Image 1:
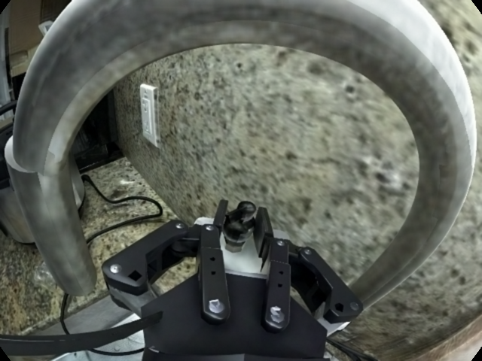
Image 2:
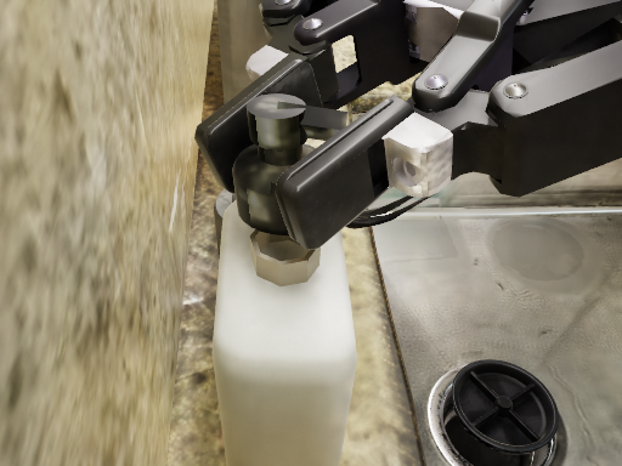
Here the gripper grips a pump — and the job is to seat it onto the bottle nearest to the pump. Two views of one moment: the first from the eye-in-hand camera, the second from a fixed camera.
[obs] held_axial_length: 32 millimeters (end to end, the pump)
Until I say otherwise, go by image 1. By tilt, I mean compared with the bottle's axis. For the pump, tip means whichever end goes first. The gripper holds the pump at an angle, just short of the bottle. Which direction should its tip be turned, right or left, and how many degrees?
Right, 7 degrees
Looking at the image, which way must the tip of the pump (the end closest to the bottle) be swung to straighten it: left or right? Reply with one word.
right
